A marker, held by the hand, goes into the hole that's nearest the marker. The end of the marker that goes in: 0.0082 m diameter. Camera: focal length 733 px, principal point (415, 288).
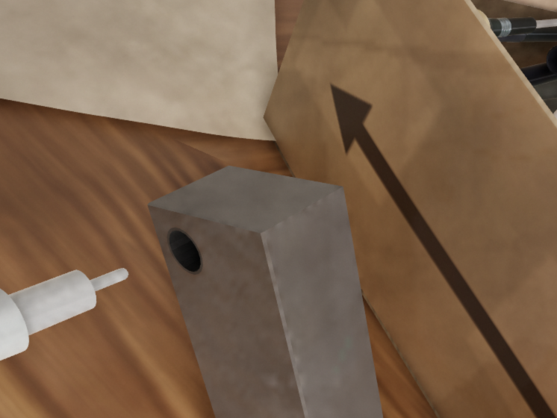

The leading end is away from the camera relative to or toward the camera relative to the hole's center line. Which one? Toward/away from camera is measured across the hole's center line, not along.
Away

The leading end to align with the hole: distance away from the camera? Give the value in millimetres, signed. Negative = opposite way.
-3

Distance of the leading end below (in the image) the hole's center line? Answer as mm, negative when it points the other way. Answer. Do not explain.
-2

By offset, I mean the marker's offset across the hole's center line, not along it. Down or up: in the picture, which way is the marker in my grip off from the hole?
up

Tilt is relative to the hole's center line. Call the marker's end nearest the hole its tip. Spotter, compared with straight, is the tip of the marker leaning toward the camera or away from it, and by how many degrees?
Away from the camera, 4.0°

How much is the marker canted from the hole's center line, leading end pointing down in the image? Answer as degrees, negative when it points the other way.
+5.7

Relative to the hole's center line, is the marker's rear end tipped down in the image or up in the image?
Up

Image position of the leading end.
(127, 272)

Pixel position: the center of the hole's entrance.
(184, 251)

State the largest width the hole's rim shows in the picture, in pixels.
46 px

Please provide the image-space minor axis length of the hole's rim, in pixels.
23 px

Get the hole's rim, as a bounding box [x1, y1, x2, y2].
[169, 230, 200, 271]

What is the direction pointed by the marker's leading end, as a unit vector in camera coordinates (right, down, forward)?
[0.58, -0.36, 0.73]

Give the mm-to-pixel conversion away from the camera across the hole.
2.3

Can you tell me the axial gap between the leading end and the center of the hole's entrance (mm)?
12 mm

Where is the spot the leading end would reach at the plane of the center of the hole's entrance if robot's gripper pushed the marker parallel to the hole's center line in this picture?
(173, 247)
